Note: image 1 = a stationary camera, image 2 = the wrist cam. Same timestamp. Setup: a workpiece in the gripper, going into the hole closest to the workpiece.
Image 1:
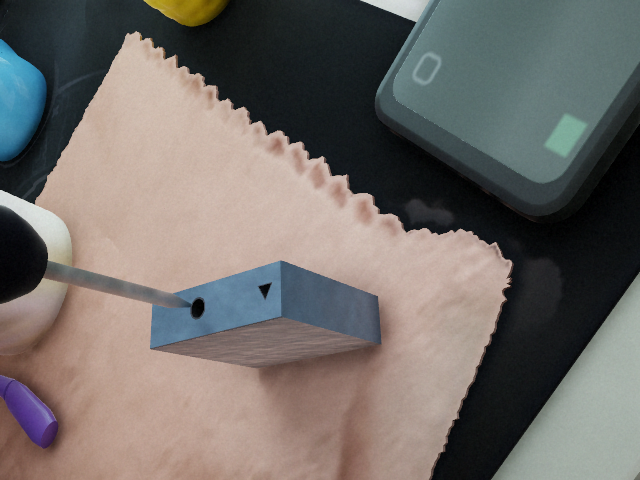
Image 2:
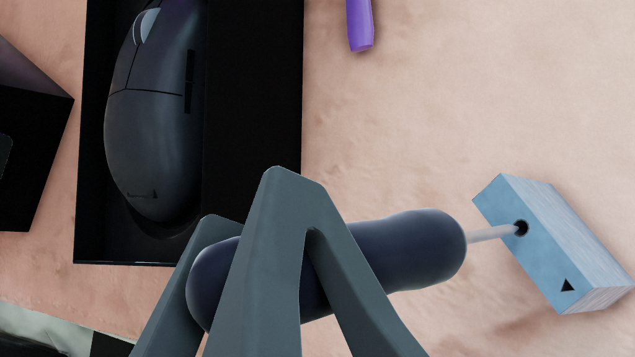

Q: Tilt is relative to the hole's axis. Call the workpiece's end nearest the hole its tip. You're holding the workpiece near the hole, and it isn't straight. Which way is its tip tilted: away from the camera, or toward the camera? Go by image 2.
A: away
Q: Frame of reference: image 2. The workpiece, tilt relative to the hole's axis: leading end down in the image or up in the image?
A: Up
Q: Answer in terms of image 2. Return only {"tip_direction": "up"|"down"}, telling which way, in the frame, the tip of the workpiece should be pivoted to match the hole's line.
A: {"tip_direction": "down"}
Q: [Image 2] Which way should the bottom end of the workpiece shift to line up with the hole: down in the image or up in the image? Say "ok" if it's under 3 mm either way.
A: ok
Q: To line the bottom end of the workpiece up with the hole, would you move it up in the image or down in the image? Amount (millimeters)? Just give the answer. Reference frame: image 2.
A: Up, 0.1 mm
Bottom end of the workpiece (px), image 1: (189, 305)
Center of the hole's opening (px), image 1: (197, 308)
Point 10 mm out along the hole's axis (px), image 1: (169, 301)
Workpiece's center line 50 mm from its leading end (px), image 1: (32, 269)
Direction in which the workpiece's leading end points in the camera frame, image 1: [0.51, 0.23, 0.83]
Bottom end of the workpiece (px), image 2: (517, 228)
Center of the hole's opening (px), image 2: (520, 228)
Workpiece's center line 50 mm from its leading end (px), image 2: (446, 243)
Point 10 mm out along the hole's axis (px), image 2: (507, 226)
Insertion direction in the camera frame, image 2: [0.65, 0.10, 0.75]
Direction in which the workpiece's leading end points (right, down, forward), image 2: [0.63, -0.03, 0.78]
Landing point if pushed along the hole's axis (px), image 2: (521, 228)
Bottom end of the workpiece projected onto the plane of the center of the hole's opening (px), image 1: (198, 307)
